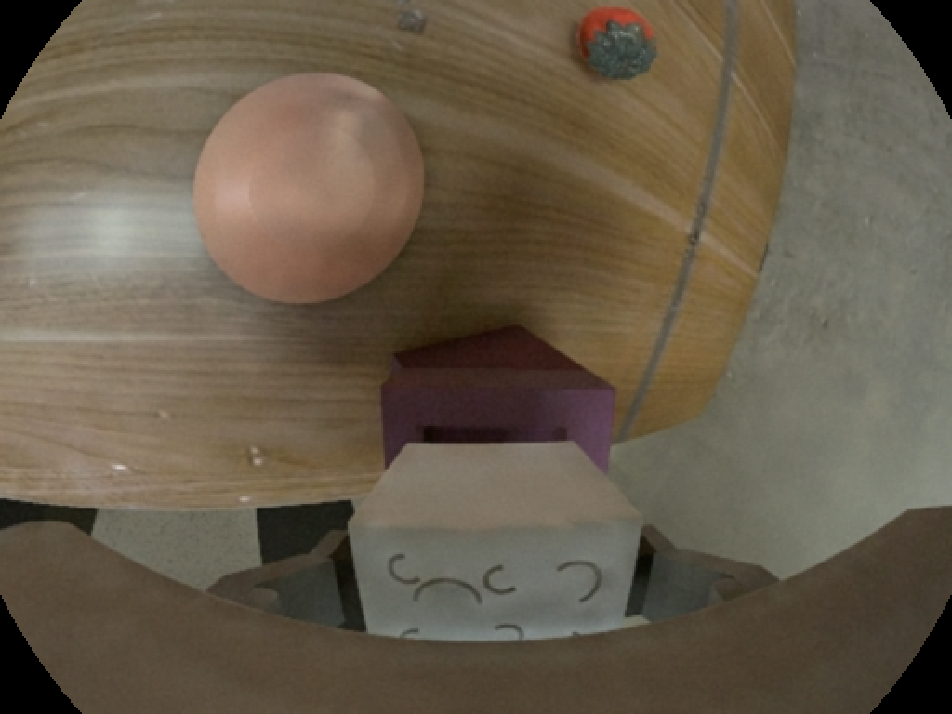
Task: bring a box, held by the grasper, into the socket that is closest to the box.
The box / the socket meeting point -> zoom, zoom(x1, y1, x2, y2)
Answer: zoom(340, 260, 760, 680)
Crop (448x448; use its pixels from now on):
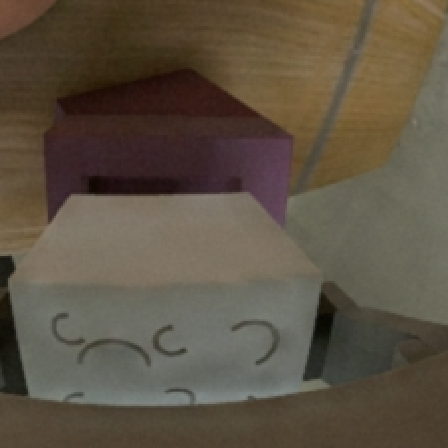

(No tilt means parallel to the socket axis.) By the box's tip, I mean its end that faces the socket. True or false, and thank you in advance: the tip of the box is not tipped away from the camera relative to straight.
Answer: False

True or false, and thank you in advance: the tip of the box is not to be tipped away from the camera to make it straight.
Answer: True
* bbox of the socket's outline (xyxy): [81, 176, 242, 306]
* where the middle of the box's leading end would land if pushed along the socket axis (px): x=158, y=239
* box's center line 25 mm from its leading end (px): x=162, y=320
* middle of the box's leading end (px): x=160, y=275
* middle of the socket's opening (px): x=160, y=249
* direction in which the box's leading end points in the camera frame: [0.02, -0.04, 1.00]
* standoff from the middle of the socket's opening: 24.4 mm

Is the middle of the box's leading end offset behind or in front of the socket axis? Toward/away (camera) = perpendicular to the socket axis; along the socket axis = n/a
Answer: in front

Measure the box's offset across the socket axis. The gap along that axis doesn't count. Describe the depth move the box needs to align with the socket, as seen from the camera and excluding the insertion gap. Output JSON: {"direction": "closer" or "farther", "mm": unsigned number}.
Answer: {"direction": "farther", "mm": 4.2}
